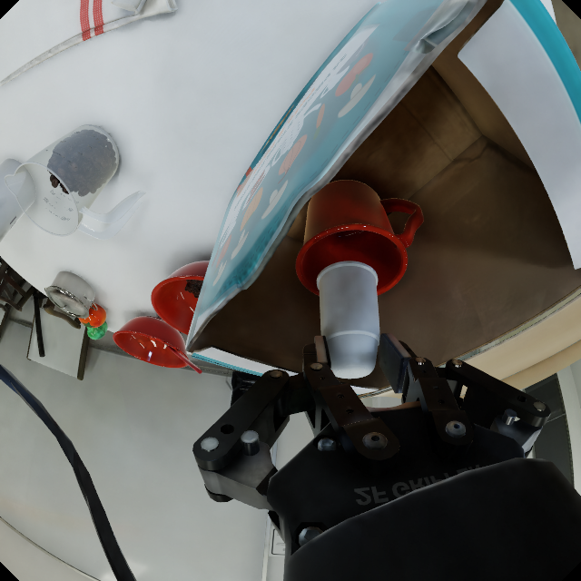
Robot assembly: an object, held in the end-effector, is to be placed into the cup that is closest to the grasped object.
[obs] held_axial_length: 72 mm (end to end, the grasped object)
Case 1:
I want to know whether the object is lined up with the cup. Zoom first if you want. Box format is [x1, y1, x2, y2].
[250, 190, 480, 420]
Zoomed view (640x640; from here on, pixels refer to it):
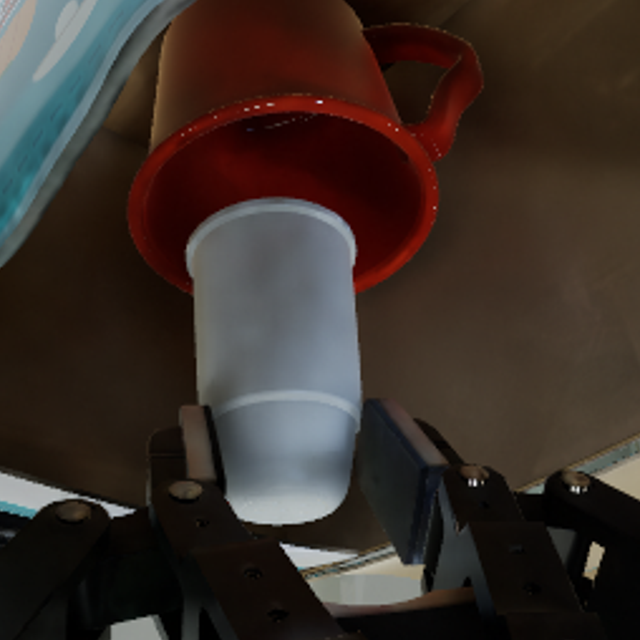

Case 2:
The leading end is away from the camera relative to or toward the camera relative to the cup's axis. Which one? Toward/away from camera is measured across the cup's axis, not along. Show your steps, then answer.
Leading end at (270, 250), cup at (285, 222)
Gap along the axis ≈ 14.3 mm
Pushed straight in, it lands at (267, 210)
Its miss has a component of 14.0 px toward the camera
Scale that way ≈ 2.33 px/mm
Offset = 14.0 / 2.33 = 6.0 mm
So: toward

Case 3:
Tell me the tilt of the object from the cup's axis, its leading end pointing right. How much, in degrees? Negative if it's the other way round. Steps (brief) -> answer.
Leading end at (270, 250)
50 mm back along its center line: (280, 421)
If it were straight, that would be at (282, 419)
The difference has a component of 2.6 px left
At about 4.29 px/mm, that's 2.6 / 4.29 = 0.6 mm
Its rear end leans asin(0.6 / 50) = 1° that way, so its leading end points right
So: 1
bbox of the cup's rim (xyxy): [141, 112, 426, 304]
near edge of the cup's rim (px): (274, 113)
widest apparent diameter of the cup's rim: 286 px
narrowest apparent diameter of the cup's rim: 190 px
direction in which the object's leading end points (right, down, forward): [0.07, -0.82, 0.58]
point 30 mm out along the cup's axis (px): (294, 309)
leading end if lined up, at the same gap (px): (289, 262)
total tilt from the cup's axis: 1 deg
